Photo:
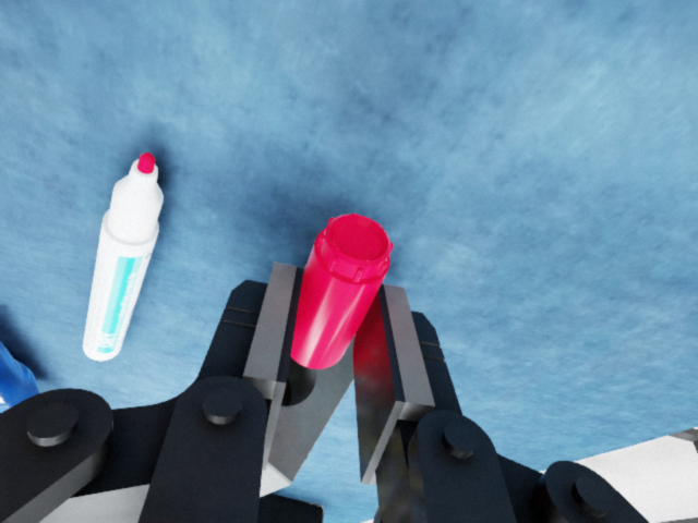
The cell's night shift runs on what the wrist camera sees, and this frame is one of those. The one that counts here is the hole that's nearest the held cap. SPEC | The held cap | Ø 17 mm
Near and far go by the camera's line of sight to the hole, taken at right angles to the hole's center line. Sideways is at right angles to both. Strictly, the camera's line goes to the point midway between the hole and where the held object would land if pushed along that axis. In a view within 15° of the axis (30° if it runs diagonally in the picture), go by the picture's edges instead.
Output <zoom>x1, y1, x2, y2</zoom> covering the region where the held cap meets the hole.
<zoom>200, 140, 490, 430</zoom>
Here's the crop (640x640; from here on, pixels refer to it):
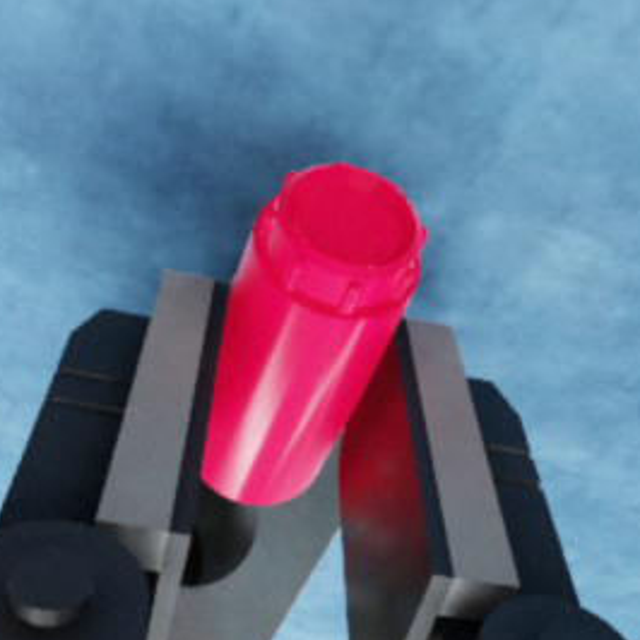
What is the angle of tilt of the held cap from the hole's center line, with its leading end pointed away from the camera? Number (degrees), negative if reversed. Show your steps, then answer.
Leading end at (255, 443)
30 mm back along its center line: (315, 303)
If it were straight, that would be at (384, 327)
The difference has a component of 28.6 px toward the camera
At about 7.15 px/mm, that's 28.6 / 7.15 = 4.0 mm
Its back end leans asin(4.0 / 30) = 8° that way, so its leading end points away from the camera
Answer: 8
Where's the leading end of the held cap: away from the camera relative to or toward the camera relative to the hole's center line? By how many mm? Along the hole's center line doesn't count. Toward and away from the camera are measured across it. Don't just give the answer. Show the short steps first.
Leading end at (255, 443), hole at (186, 506)
Gap along the axis ≈ 19.3 mm
Pushed straight in, it lands at (193, 497)
Its miss has a component of 11.8 px away from the camera
Scale that way ≈ 6.57 px/mm
Offset = 11.8 / 6.57 = 1.8 mm
Answer: 1.8 mm away
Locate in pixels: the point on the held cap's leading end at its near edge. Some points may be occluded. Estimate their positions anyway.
(207, 487)
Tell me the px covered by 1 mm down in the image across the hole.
7.4
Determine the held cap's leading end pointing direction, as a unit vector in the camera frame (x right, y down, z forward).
[-0.26, 0.60, 0.76]
